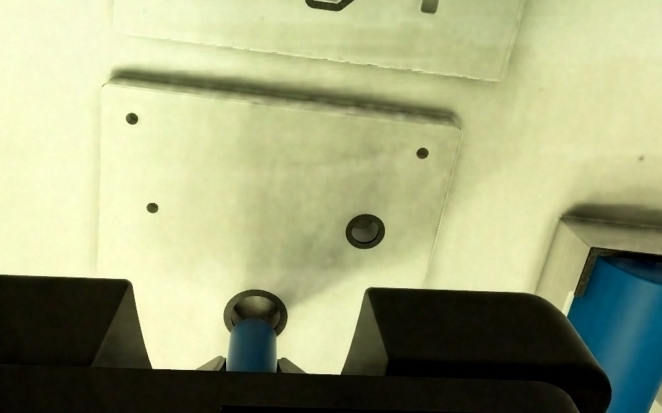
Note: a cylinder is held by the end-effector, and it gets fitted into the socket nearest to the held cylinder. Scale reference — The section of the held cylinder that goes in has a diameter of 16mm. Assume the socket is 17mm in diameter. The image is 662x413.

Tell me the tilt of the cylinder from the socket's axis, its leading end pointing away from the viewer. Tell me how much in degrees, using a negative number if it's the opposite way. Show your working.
If it were straight, the cylinder would be seen about 40° from end-on
It's seen about 32° from end-on
Its tail end leans 40 - 32 = 8° toward the viewer, so its leading end points away from the viewer
So: 8
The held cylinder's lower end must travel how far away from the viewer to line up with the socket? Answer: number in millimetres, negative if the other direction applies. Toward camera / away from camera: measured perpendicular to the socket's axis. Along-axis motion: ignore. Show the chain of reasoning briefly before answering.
Leading end at (253, 338), socket at (255, 317)
Gap along the axis ≈ 4.2 mm
Pushed straight in, it lands at (253, 330)
Its miss has a component of 13.3 px away from the viewer
Scale that way ≈ 2.39 px/mm
Offset = 13.3 / 2.39 = 5.6 mm
So: -5.6
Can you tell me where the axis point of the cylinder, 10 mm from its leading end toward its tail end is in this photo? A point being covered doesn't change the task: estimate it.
(252, 355)
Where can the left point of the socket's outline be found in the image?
(230, 315)
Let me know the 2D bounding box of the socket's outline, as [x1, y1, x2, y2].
[230, 296, 279, 337]
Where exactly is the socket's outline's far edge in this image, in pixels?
(254, 337)
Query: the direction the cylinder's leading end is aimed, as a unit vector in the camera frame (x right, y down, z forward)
[-0.02, -0.18, 0.98]
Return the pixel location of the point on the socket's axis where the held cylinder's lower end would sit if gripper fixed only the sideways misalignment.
(255, 325)
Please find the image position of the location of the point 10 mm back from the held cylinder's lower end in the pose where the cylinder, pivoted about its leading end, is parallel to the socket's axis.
(251, 359)
